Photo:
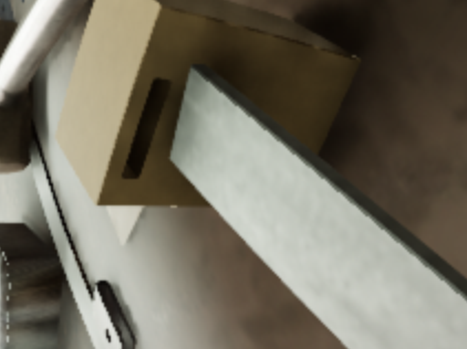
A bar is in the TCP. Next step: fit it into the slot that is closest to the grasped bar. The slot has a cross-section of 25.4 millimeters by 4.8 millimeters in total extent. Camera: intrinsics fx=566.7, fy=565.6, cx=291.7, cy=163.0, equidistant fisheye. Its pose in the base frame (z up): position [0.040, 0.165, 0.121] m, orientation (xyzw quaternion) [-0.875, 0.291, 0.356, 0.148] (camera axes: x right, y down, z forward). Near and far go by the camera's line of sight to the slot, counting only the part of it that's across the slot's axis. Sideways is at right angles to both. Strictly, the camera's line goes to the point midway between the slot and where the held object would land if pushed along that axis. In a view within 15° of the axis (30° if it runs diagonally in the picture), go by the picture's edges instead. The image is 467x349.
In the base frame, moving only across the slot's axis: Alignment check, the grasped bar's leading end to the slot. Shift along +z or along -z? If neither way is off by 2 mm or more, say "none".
+z
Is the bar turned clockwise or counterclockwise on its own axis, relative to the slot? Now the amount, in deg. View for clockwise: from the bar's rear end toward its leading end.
Counterclockwise, 10°
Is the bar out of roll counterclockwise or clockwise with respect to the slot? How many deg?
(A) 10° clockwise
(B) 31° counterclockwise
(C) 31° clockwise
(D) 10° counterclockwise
D
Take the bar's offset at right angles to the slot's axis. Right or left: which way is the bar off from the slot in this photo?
It's off to the right.
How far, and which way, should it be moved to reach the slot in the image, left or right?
9.4 mm left
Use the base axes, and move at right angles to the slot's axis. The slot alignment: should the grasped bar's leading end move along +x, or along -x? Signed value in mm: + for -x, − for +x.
5.6
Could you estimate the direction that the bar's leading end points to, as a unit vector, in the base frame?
[-0.34, 0.94, 0.05]
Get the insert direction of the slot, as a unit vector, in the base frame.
[-0.37, 0.93, 0.00]
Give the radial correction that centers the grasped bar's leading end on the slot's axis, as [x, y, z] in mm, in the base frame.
[-5.6, -2.2, 7.9]
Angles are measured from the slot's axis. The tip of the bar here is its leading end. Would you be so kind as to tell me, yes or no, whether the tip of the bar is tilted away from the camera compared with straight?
No
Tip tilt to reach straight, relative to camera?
4° away from the camera.
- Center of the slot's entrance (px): (145, 130)
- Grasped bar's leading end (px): (186, 112)
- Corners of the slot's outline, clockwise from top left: (154, 77), (172, 80), (138, 179), (120, 178)
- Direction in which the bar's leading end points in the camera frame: [-0.61, -0.53, 0.58]
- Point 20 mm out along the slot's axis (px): (186, 176)
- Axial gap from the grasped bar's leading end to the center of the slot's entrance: 1.2 mm
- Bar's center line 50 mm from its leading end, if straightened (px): (324, 243)
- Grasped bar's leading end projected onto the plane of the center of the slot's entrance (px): (183, 109)
